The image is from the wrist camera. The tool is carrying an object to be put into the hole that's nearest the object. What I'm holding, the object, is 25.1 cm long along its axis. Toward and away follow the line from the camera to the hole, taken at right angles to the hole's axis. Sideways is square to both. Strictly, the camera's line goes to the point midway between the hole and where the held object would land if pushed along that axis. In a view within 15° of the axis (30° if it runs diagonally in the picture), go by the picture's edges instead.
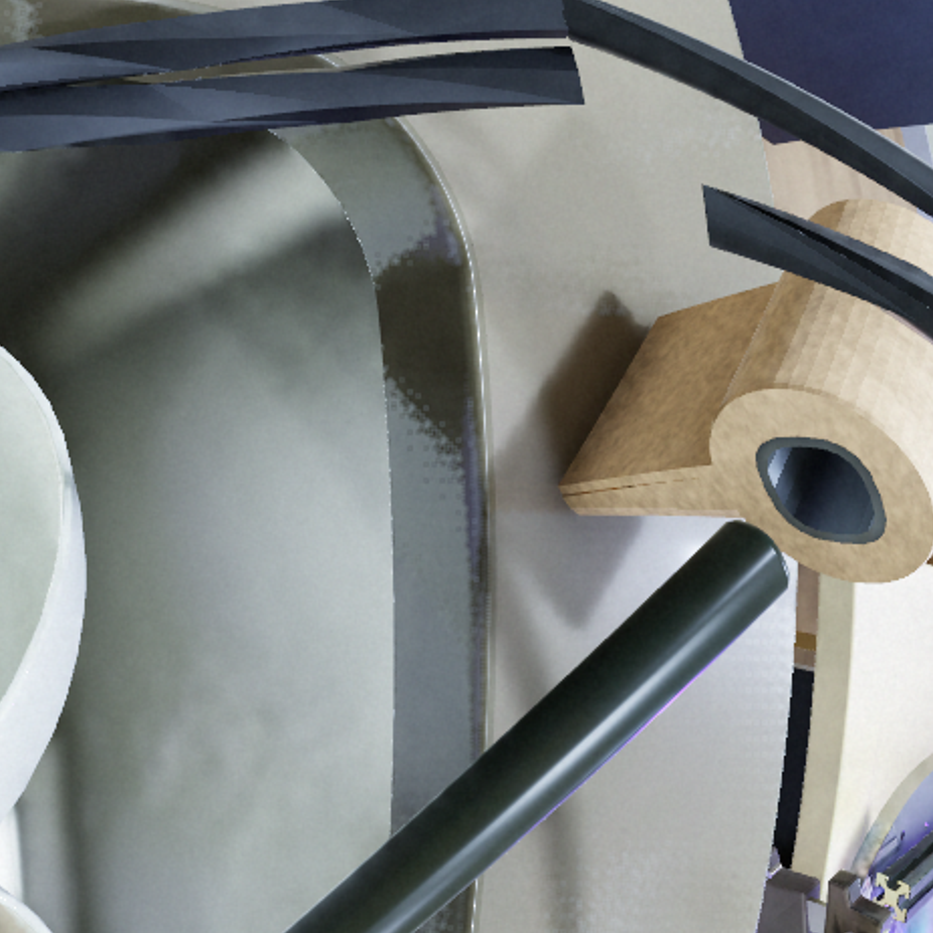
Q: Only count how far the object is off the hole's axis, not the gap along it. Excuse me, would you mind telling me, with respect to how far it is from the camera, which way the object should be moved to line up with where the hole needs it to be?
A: Farther from the camera
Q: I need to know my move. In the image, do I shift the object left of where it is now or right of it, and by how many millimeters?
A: Right of it, 3 mm
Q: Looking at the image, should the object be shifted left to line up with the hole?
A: No
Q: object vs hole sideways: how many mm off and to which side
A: 3 mm, left
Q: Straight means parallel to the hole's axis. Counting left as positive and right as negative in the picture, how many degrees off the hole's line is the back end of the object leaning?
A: 17°
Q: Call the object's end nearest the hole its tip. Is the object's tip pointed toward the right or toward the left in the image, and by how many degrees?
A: Toward the right, 17°
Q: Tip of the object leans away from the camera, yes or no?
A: No
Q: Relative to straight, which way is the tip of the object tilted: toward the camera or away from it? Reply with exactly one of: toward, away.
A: toward
